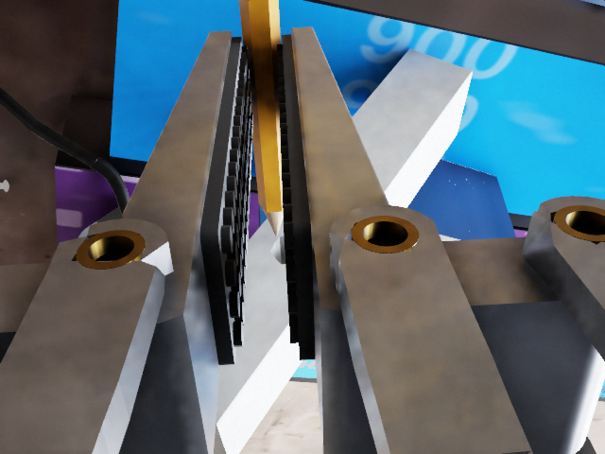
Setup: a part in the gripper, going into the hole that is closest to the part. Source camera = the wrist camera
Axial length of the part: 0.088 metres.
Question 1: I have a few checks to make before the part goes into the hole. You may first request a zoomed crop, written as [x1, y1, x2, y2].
[180, 140, 340, 300]
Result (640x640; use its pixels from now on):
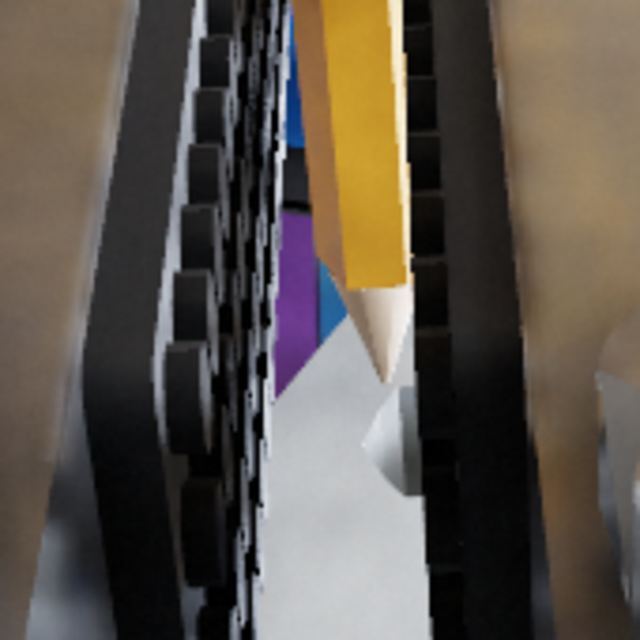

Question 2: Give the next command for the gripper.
Swing the part's back end 7° toward the camera, pivoting on its leading end. Shift the part 3.4 mm right and 3.6 mm toward the camera. Then guide it straight in.
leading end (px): (385, 381)
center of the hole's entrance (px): (440, 439)
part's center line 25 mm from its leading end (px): (363, 93)
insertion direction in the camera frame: [0.01, 0.60, 0.80]
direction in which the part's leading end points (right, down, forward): [0.02, 0.69, 0.72]
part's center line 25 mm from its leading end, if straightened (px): (365, 129)
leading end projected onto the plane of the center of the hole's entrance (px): (386, 399)
